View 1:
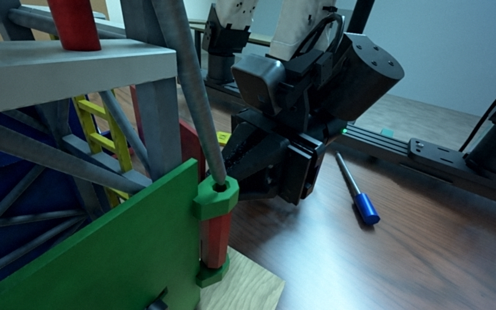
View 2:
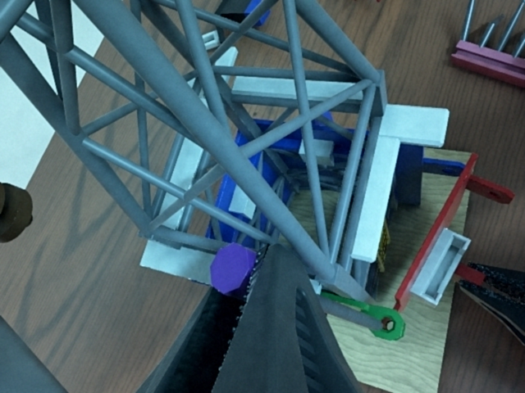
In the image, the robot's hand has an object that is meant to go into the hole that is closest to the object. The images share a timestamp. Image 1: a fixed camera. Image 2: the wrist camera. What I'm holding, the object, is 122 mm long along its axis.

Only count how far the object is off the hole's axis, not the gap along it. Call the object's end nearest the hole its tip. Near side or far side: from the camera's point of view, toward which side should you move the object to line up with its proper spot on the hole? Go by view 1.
Far side
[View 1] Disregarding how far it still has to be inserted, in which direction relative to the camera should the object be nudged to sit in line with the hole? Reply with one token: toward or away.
away
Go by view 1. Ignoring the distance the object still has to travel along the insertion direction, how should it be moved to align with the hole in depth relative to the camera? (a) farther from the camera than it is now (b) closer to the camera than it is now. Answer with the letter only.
a
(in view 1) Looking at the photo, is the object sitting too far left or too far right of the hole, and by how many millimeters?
Too far right, 0.8 mm
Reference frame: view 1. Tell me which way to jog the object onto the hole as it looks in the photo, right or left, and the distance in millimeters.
Left, 0.8 millimeters
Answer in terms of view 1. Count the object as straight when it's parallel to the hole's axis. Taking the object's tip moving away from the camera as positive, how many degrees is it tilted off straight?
14.5°
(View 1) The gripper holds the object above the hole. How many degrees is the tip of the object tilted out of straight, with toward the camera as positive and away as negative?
-14.5°
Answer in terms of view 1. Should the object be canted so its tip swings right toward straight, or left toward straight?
Left
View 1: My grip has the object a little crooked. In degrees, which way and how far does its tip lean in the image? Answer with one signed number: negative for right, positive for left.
-11.5°
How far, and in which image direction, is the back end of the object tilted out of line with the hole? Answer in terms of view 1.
11.5° to the left
